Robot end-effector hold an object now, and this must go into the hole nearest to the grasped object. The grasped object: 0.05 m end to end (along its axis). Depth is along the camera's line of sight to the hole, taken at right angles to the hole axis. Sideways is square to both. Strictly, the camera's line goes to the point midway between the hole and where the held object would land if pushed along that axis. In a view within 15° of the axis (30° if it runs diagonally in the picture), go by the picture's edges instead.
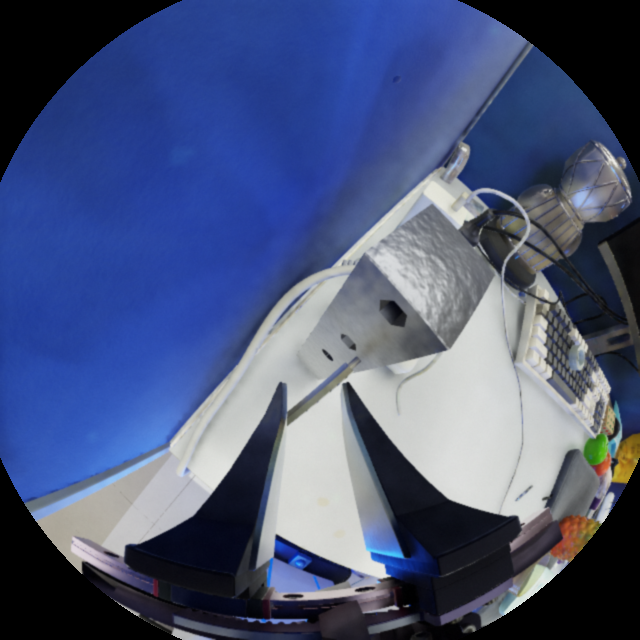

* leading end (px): (359, 358)

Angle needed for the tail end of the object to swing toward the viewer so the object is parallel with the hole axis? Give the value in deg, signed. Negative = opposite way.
18

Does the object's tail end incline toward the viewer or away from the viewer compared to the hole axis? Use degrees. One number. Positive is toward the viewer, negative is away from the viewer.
-18
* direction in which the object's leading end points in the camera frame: [0.74, -0.67, 0.01]
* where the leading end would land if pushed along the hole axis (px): (360, 356)
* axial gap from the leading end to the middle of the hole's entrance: 1.1 mm
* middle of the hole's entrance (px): (348, 342)
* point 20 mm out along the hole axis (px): (311, 375)
